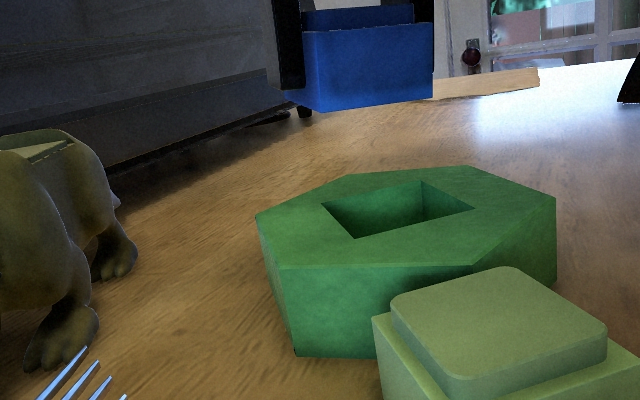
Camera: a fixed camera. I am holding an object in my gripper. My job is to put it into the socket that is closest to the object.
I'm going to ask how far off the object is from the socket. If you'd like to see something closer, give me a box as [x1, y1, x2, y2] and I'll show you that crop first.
[230, 0, 580, 350]
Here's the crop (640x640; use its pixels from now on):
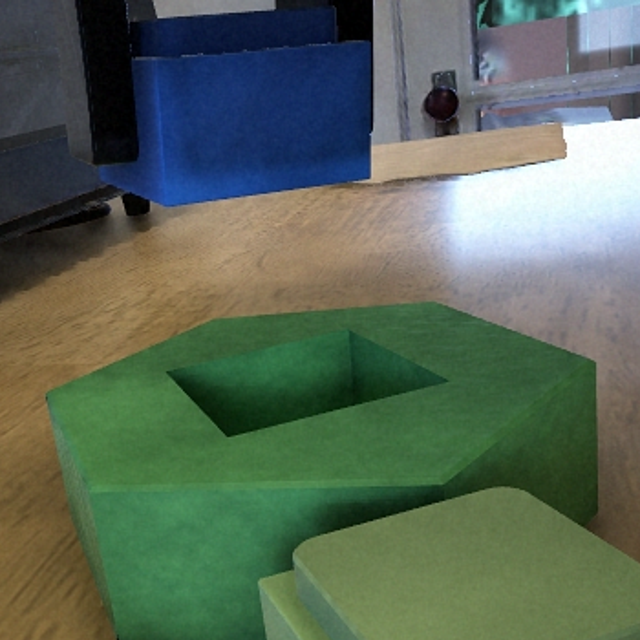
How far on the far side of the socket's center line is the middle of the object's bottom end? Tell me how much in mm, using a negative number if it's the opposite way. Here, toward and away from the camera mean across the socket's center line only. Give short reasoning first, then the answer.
Leading end at [226, 180], socket at [295, 376]
Gap along the axis ≈ 29.8 mm
Pushed straight in, it lands at [251, 359]
Its miss has a component of 21.7 px to the far side
Scale that way ≈ 2.02 px/mm
Offset = 21.7 / 2.02 = 10.7 mm
So: +10.7
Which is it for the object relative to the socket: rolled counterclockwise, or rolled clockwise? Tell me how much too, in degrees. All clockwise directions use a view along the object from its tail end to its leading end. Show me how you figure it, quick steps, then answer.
Across its leading end, its midline runs from [129, 192] to [318, 168]
Matched to the socket, that would run from [126, 191] to [322, 169]
So it's rolled about 5° counterclockwise
So: counterclockwise, 5°
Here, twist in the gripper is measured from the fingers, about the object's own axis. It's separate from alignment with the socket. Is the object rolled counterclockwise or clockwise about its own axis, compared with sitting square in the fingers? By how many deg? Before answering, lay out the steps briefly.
Across its leading end, its midline runs from [129, 192] to [318, 168]
Square in the fingers, that would run from [126, 191] to [322, 169]
So it's rolled about 5° counterclockwise
So: counterclockwise, 5°
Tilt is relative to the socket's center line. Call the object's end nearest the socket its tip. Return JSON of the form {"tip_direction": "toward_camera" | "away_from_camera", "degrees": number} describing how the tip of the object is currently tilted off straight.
{"tip_direction": "away_from_camera", "degrees": 2}
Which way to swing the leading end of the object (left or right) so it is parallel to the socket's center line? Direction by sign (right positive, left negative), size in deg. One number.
+5
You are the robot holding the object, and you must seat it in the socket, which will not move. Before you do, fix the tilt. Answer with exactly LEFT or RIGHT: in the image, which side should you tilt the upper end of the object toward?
LEFT
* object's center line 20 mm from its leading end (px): [220, 44]
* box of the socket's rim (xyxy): [165, 329, 450, 437]
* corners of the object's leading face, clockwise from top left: [99, 180], [273, 159], [372, 179], [165, 207]
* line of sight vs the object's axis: 81°
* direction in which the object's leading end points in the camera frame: [0.07, 0.94, 0.34]
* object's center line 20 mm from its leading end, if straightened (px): [208, 46]
